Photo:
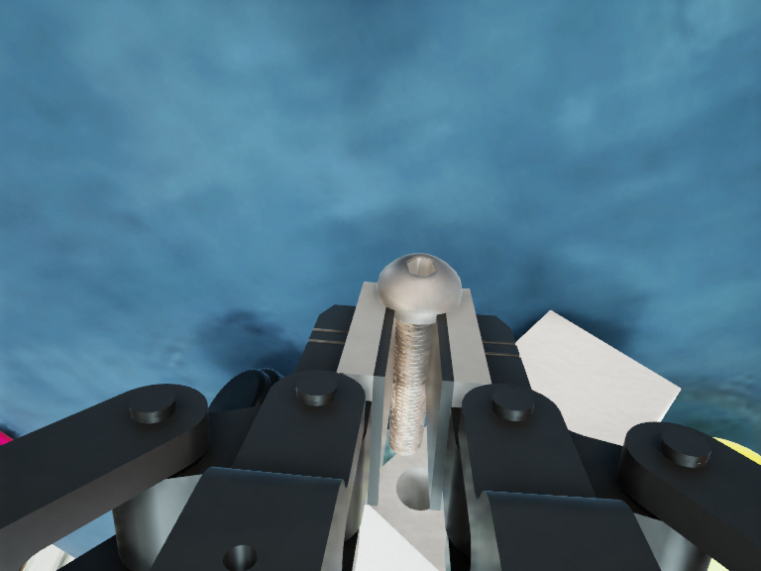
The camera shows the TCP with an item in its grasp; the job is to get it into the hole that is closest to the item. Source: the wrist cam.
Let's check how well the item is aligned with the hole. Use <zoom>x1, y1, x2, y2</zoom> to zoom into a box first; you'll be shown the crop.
<zoom>240, 321, 490, 571</zoom>
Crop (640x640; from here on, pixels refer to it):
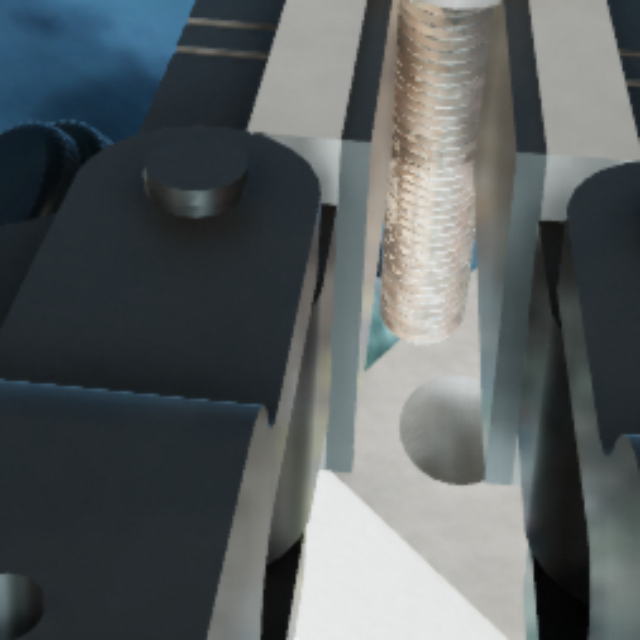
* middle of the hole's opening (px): [457, 428]
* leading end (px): [421, 312]
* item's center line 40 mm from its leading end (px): [449, 10]
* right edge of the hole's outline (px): [516, 438]
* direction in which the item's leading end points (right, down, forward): [-0.02, 0.73, 0.69]
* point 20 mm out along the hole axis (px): [473, 323]
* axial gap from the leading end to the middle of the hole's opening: 24 mm
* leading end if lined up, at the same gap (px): [477, 300]
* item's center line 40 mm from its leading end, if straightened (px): [454, 13]
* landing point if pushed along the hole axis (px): [407, 439]
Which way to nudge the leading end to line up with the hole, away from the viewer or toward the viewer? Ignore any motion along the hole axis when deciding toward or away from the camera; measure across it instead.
away
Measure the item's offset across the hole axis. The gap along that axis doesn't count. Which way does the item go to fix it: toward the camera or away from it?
Away from the camera, 2 mm.
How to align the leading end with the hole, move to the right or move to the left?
right
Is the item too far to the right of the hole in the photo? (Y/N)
N
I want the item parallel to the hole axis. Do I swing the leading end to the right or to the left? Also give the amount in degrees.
left, 1 deg
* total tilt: 1 deg
